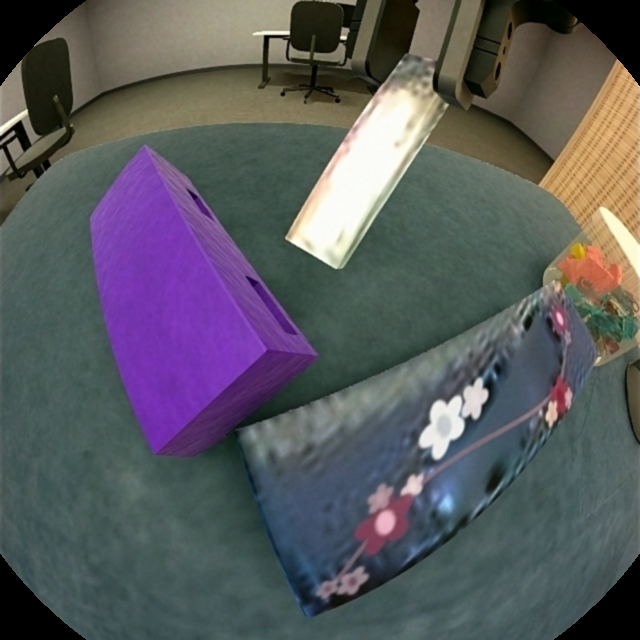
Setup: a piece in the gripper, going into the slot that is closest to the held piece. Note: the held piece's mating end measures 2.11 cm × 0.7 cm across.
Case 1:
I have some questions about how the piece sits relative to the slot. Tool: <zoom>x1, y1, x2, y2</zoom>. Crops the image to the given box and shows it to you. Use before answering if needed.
<zoom>210, 50, 530, 370</zoom>
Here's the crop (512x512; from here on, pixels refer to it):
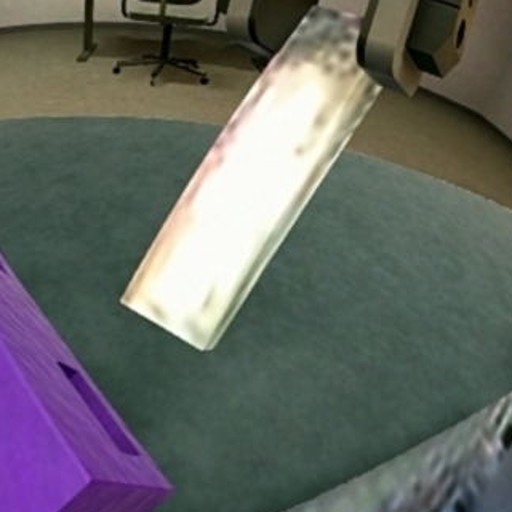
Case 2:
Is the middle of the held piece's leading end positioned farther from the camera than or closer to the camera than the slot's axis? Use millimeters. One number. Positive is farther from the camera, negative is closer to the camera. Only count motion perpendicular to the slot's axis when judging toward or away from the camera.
+1.2
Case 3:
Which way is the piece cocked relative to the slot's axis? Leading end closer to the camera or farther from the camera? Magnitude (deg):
Farther, 5 degrees
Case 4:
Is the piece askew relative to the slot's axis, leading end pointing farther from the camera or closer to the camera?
Farther
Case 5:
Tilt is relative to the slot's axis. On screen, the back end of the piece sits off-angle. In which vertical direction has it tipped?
Up
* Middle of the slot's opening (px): (97, 407)
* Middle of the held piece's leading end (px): (165, 328)
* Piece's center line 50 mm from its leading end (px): (299, 114)
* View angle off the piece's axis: 86 degrees
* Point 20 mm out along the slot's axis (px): (177, 333)
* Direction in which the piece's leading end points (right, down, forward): [-0.50, 0.83, 0.25]
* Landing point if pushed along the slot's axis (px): (90, 398)
